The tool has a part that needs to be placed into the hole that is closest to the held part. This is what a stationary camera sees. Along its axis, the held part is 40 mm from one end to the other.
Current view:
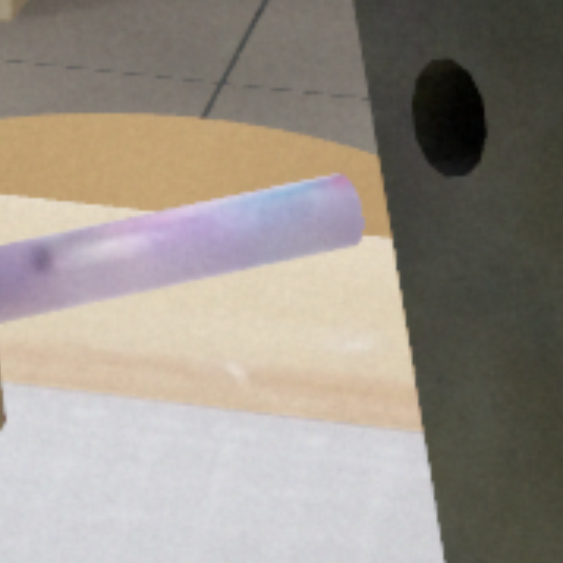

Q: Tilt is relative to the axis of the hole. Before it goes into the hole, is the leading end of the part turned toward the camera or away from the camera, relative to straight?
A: toward
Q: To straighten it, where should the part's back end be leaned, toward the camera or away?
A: It should be leaned toward the camera.
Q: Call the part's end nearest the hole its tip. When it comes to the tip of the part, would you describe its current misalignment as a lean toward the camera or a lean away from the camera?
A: Toward
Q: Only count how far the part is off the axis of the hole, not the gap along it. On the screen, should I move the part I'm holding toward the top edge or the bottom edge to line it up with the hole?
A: top
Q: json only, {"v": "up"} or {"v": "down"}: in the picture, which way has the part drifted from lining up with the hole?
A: {"v": "down"}
